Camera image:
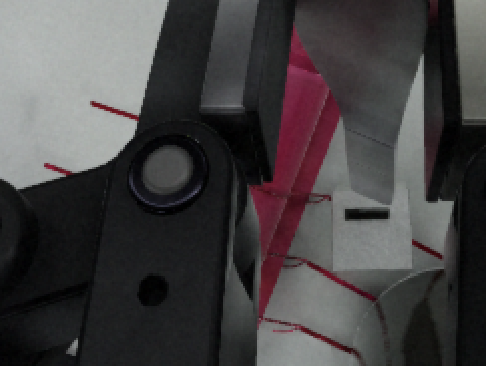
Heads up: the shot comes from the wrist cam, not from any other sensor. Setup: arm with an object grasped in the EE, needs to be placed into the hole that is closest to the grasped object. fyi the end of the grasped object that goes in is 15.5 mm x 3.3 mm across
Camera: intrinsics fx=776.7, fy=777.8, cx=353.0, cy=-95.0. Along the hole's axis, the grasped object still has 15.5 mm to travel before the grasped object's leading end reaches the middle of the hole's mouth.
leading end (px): (372, 194)
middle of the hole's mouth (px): (367, 213)
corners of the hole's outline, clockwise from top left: (344, 208), (388, 207), (389, 219), (345, 220)
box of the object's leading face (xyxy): [354, 183, 390, 206]
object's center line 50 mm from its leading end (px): (370, 173)
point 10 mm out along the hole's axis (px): (366, 212)
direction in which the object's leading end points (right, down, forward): [0.03, 0.46, 0.89]
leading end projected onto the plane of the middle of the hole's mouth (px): (372, 198)

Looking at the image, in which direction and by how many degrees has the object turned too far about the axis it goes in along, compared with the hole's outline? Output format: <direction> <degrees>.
clockwise 24.6

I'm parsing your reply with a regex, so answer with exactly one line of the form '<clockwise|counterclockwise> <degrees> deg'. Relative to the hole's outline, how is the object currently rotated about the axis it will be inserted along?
clockwise 24.6 deg

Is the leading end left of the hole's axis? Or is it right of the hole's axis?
right

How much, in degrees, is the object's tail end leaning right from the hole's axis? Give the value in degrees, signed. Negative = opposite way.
-0.8

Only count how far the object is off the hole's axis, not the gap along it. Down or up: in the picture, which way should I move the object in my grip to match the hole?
down

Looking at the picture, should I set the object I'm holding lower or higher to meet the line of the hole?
lower

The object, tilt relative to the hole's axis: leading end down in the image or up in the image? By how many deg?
down, 2.2 deg
